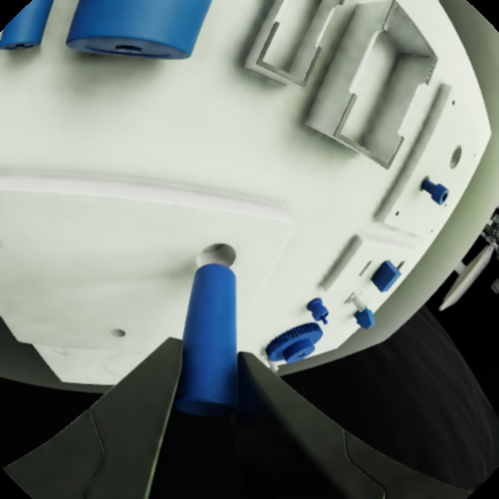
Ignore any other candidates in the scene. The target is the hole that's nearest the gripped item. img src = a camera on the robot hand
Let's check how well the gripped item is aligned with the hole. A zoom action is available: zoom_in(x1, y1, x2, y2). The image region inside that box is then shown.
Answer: zoom_in(160, 180, 400, 420)
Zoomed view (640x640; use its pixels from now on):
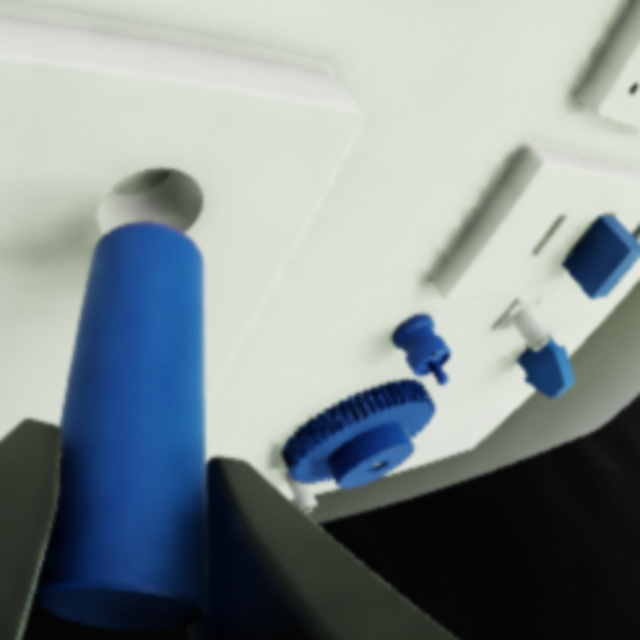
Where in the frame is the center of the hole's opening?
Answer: (151, 211)
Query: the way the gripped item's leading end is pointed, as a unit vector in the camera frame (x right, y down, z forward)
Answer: [-0.05, -0.57, 0.82]
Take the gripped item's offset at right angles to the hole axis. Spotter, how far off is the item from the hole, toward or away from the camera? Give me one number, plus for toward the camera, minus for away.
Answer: +1.3 mm
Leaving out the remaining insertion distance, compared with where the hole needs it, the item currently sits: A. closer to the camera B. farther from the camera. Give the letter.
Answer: A
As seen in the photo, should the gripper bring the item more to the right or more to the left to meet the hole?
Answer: It should bring it more to the right.
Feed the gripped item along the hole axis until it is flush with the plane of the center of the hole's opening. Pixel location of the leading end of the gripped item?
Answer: (131, 211)
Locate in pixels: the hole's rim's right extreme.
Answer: (202, 194)
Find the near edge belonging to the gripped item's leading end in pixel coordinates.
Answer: (135, 219)
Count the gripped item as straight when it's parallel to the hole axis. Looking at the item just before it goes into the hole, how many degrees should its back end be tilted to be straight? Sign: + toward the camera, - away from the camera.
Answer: -9.8°
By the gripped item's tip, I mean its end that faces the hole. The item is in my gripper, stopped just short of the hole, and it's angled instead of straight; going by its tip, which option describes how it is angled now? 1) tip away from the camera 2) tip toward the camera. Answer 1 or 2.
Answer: 1
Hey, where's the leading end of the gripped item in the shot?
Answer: (148, 263)
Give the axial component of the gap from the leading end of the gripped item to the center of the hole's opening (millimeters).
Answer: 11.3 mm
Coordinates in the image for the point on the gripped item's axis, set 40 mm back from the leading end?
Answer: (125, 529)
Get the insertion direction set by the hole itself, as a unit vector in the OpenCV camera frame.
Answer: [-0.33, -0.63, 0.70]
